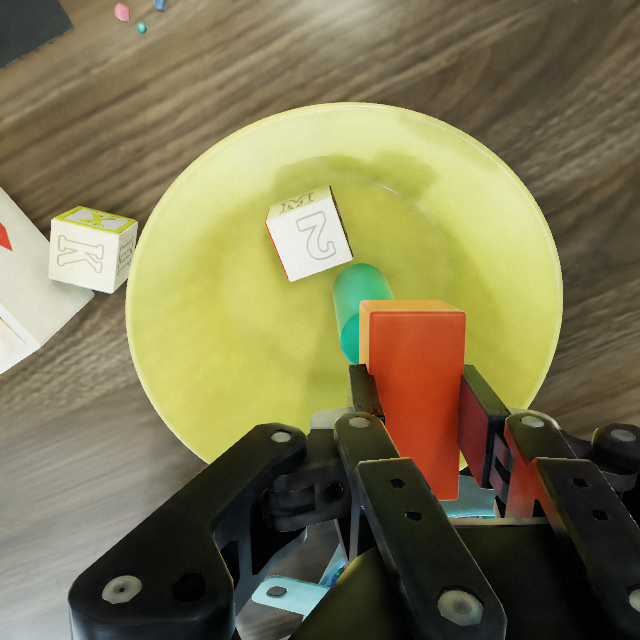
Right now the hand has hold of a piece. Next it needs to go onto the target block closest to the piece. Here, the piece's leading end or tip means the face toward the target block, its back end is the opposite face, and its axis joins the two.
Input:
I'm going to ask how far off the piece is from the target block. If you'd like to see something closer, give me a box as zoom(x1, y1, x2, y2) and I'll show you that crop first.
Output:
zoom(280, 290, 560, 570)
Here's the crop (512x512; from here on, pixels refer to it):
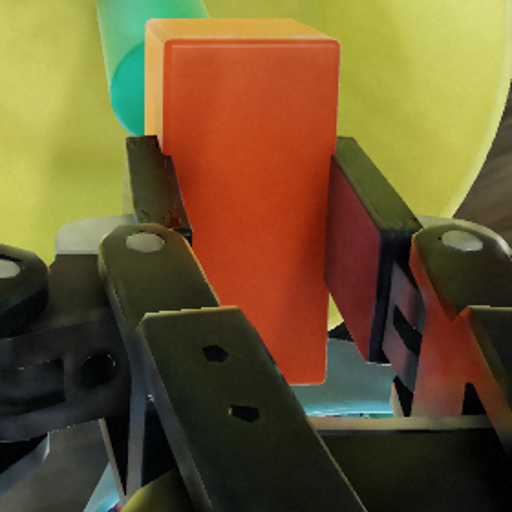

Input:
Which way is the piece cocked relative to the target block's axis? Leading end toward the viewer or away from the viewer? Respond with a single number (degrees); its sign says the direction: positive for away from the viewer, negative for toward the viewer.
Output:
14

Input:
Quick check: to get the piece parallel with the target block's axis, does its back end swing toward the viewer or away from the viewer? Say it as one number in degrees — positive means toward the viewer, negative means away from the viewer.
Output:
-14

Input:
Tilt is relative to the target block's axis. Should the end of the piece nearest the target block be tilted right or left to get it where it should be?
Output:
right

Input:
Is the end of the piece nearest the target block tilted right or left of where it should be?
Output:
left

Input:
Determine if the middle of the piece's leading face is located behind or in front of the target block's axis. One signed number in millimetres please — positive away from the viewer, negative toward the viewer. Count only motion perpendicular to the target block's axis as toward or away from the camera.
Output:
3.1
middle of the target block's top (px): (173, 92)
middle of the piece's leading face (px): (216, 169)
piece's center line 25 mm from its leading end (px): (241, 209)
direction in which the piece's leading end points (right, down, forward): [-0.02, -0.15, 0.99]
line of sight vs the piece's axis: 18°
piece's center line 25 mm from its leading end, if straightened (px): (240, 243)
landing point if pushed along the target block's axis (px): (193, 99)
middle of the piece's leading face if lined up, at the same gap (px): (193, 162)
